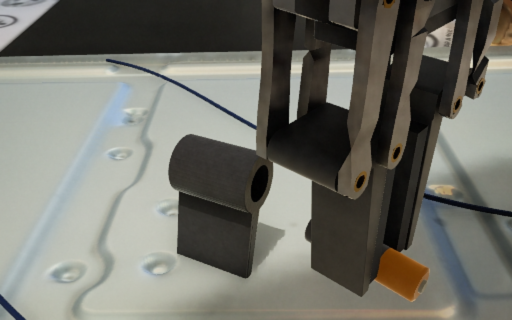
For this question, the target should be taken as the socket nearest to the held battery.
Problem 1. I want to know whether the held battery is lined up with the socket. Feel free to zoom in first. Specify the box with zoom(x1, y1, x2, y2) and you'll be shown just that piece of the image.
zoom(160, 10, 470, 320)
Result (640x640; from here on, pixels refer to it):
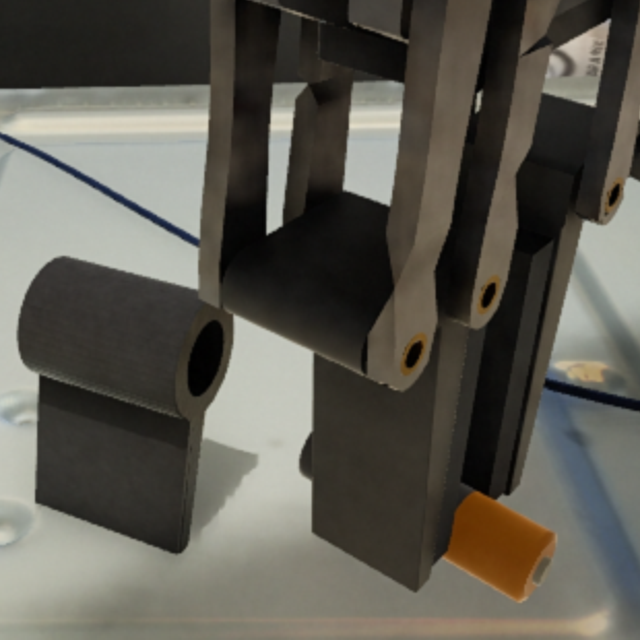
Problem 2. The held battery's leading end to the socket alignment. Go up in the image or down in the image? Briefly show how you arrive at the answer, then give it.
Leading end at (316, 443), socket at (206, 358)
Gap along the axis ≈ 27.8 mm
Pushed straight in, it lands at (194, 406)
Its miss has a component of 49.5 px down in the image
Scale that way ≈ 4.75 px/mm
Offset = 49.5 / 4.75 = 10.4 mm
So: Up
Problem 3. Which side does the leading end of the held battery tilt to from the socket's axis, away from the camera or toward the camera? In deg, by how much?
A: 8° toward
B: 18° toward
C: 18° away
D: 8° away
D
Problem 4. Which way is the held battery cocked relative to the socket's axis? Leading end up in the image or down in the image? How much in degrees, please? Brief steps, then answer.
Leading end at (316, 443)
50 mm back along its center line: (543, 571)
If it were straight, that would be at (569, 521)
The difference has a component of 53.9 px down in the image
At about 5.6 px/mm, that's 53.9 / 5.6 = 9.6 mm
Its rear end leans asin(9.6 / 50) = 11° that way, so its leading end points up in the image
So: 11° up
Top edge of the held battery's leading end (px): (331, 412)
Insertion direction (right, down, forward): [-0.88, -0.23, 0.41]
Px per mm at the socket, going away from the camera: 1.9
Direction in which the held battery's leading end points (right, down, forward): [-0.75, -0.39, 0.54]
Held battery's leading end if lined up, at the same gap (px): (328, 393)
